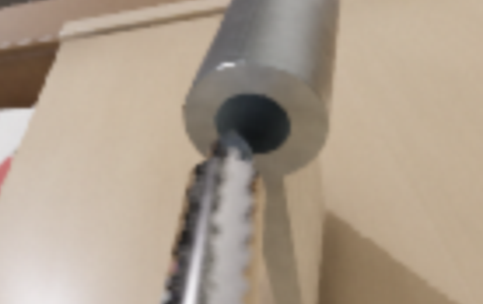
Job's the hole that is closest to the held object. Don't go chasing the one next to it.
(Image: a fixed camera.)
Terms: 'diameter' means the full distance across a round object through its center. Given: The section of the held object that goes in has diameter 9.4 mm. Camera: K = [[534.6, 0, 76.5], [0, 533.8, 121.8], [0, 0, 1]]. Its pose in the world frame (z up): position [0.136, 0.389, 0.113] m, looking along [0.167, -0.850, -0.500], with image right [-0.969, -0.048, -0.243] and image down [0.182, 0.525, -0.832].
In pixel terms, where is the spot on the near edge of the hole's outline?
(260, 94)
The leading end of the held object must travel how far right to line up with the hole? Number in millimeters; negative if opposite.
2
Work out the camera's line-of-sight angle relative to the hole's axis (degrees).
35 degrees
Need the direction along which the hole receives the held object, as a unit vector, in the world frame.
[-0.36, -0.93, 0.00]
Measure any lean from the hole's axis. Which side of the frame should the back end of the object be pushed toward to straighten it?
Left
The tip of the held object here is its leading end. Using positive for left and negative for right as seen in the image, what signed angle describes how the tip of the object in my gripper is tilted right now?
5°
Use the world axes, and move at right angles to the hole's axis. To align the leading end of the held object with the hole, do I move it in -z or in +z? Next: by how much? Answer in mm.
-z, 2 mm
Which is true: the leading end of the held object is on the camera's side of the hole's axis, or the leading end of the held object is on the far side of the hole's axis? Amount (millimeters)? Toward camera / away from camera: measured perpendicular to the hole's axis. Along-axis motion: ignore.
Camera's side, 1 mm
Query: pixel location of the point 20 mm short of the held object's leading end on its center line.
(218, 232)
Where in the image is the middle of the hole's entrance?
(251, 124)
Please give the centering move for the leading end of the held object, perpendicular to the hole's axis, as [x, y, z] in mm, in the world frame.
[-1.6, 0.6, -1.7]
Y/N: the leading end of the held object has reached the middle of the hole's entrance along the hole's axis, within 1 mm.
No
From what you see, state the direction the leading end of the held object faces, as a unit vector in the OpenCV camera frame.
[0.31, -0.54, 0.78]
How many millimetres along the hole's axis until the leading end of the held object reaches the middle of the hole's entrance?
5 mm
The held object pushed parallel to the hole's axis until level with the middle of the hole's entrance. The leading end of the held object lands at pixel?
(238, 115)
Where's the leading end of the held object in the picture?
(232, 133)
